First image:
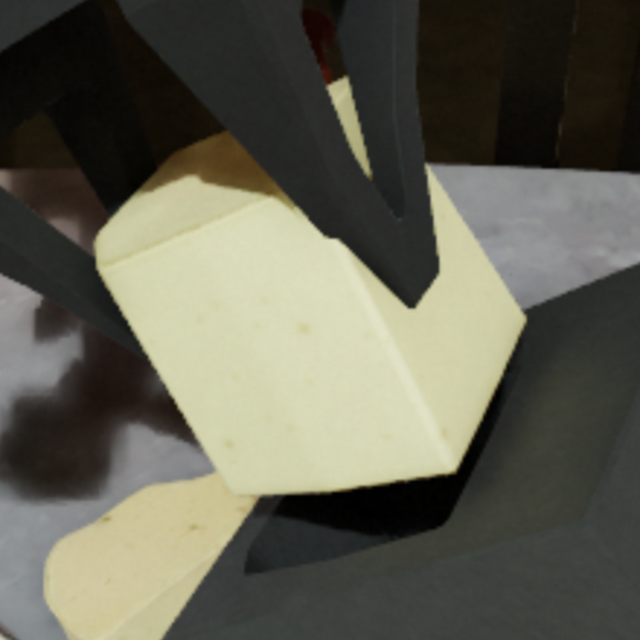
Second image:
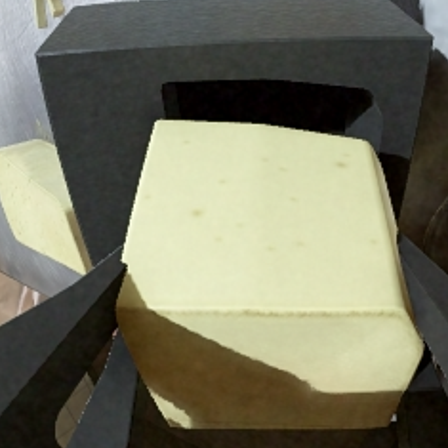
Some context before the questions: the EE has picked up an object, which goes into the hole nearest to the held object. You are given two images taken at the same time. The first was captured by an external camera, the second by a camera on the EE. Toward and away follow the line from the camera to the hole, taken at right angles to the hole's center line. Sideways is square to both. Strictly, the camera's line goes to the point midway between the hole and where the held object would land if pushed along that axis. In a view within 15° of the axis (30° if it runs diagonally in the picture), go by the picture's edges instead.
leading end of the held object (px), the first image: [369, 418]
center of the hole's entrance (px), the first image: [371, 480]
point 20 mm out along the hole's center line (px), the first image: [311, 405]
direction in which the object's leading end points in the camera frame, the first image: [0.42, 0.72, 0.55]
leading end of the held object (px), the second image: [271, 196]
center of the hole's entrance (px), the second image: [277, 154]
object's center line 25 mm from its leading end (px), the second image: [269, 258]
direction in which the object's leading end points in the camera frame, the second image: [-0.02, -0.50, 0.87]
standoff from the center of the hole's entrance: 9.5 mm
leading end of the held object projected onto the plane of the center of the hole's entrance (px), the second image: [267, 176]
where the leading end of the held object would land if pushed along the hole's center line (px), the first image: [396, 453]

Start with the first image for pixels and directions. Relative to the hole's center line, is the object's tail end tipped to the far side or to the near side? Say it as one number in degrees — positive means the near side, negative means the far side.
7

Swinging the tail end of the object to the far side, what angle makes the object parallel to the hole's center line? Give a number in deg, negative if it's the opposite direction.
7

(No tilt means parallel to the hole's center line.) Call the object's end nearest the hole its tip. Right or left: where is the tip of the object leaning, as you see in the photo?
left

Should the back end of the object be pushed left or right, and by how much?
Left, 6°

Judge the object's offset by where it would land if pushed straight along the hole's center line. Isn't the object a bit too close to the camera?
No

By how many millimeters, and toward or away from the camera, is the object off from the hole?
3.5 mm away from the camera.

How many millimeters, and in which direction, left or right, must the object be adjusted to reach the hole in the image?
7.4 mm, left
